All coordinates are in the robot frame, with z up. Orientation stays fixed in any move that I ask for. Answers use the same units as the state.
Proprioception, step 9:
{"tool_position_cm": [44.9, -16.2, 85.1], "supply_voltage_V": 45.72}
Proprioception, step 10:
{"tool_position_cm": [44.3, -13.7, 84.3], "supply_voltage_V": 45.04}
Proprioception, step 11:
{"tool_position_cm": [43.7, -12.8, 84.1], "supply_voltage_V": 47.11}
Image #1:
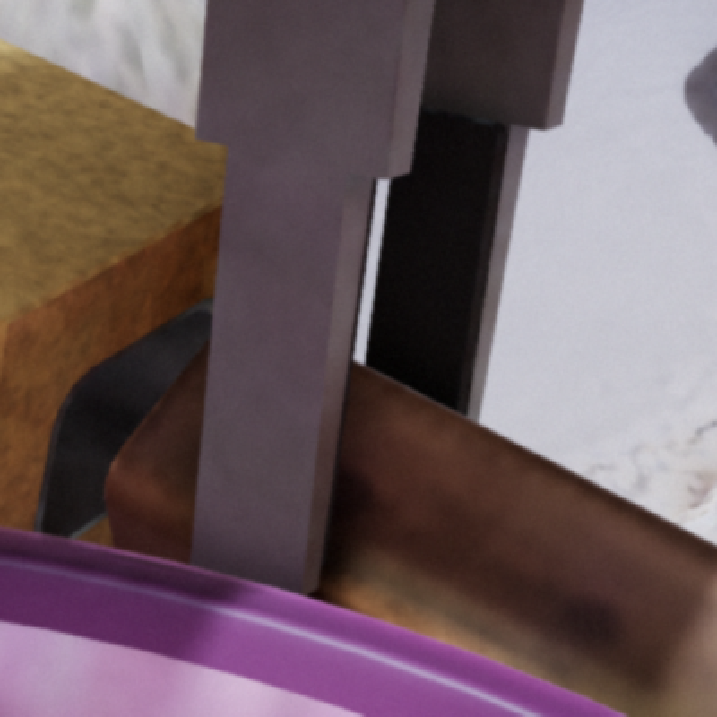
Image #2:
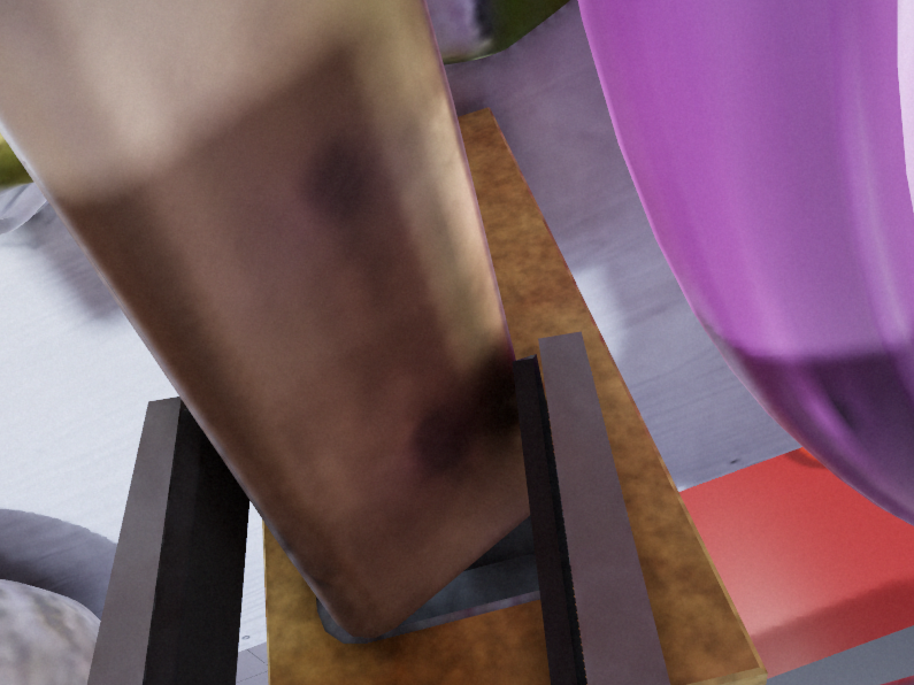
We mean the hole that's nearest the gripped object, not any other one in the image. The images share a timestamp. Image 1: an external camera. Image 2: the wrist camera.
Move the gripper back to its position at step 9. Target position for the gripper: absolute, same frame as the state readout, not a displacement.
[44.9, -16.2, 85.1]
